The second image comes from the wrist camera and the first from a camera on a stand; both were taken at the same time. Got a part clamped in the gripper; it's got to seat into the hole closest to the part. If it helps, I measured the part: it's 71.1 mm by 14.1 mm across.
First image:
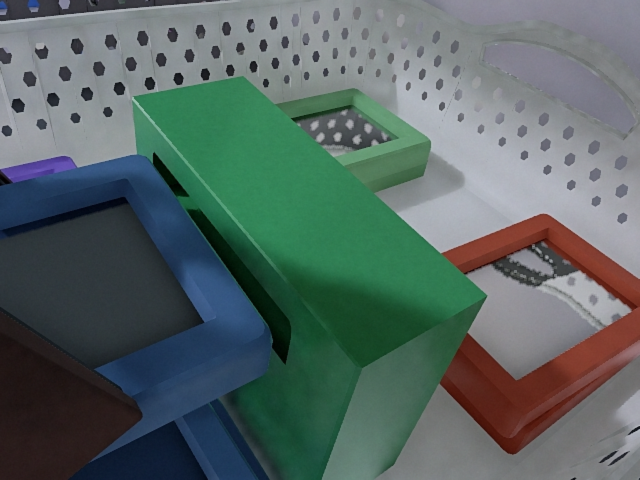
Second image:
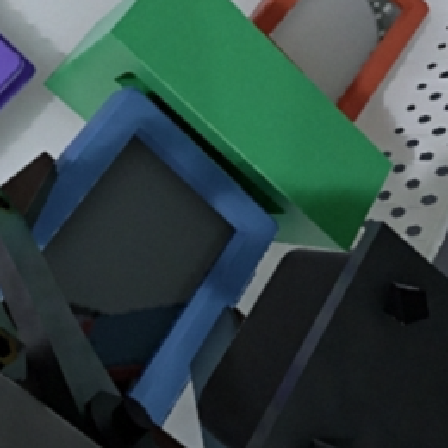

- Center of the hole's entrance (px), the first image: (212, 246)
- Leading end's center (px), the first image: (203, 248)
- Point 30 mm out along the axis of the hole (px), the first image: (96, 288)
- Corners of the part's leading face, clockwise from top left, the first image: (146, 148), (279, 333), (272, 369), (149, 187)
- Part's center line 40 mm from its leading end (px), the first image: (35, 306)
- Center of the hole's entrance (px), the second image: (201, 147)
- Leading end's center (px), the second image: (202, 157)
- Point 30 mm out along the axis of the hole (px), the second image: (150, 220)
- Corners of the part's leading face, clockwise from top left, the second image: (118, 87), (135, 81), (285, 226), (260, 223)
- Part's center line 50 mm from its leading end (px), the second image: (109, 286)
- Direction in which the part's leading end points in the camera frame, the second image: [0.58, -0.73, 0.37]
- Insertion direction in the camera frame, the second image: [0.56, -0.74, 0.38]
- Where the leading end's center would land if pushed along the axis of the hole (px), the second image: (208, 149)
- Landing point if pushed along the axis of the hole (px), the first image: (215, 244)
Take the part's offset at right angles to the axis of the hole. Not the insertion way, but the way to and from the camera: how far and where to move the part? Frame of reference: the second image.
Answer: 1.6 mm farther from the camera
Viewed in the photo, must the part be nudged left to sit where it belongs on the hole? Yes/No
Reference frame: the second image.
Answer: Yes
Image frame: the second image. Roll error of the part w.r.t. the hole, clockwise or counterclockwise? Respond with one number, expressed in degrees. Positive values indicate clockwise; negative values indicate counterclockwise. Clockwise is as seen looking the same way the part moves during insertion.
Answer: 2
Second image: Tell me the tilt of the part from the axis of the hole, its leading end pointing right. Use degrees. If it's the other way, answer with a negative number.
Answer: 1
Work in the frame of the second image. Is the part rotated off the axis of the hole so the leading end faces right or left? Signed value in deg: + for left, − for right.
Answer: -1
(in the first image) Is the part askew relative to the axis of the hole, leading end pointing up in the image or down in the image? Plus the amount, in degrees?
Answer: Down, 1 deg
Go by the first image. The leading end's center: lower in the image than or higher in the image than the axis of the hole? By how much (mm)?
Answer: Higher, 0.4 mm
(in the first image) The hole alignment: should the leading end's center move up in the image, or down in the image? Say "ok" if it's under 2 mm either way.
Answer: ok
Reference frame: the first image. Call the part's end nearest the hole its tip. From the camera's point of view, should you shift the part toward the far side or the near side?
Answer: The far side
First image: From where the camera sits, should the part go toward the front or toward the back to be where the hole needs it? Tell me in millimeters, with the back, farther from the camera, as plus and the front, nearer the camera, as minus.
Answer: +2.7 mm
